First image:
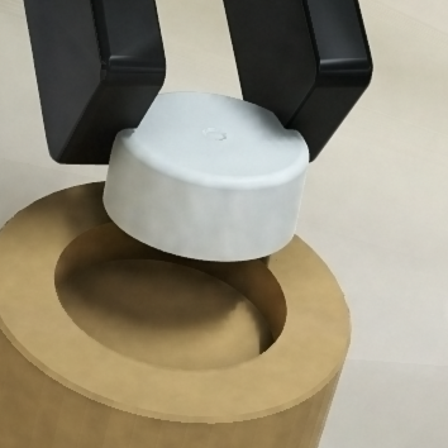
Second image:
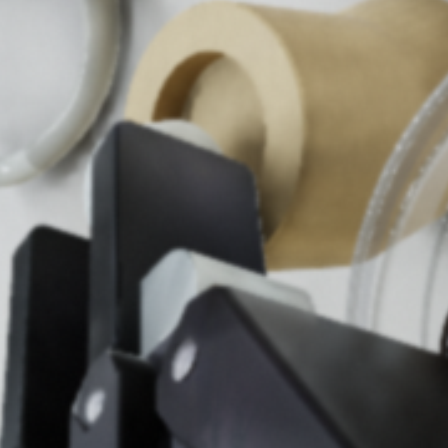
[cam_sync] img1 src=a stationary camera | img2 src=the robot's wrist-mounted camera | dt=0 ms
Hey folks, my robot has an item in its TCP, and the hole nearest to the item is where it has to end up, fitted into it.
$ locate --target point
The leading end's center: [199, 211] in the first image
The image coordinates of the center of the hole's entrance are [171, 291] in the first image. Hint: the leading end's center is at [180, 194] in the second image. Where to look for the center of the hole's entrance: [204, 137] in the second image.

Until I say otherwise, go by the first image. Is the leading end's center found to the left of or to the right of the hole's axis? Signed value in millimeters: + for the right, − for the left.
1

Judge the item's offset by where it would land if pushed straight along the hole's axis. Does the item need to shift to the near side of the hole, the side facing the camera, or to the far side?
near

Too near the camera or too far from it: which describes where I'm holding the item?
Too far from it.

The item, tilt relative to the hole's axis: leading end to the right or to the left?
right

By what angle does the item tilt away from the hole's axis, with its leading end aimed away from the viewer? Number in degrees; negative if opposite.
-7.9

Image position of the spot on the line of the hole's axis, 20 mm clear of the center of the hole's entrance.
[208, 149]

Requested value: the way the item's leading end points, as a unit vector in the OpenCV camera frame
[-0.23, 0.87, 0.45]

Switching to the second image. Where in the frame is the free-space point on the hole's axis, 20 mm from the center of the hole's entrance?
[97, 134]

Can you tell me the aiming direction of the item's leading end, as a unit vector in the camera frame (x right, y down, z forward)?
[0.75, -0.12, 0.65]

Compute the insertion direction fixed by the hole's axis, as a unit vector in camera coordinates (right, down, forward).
[0.81, 0.00, 0.59]

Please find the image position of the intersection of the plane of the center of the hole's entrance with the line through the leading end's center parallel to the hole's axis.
[208, 193]

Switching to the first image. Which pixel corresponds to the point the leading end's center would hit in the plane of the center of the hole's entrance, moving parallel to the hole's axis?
[190, 248]

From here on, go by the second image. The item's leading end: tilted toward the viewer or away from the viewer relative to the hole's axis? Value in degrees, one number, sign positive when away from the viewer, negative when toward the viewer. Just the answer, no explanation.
4.8
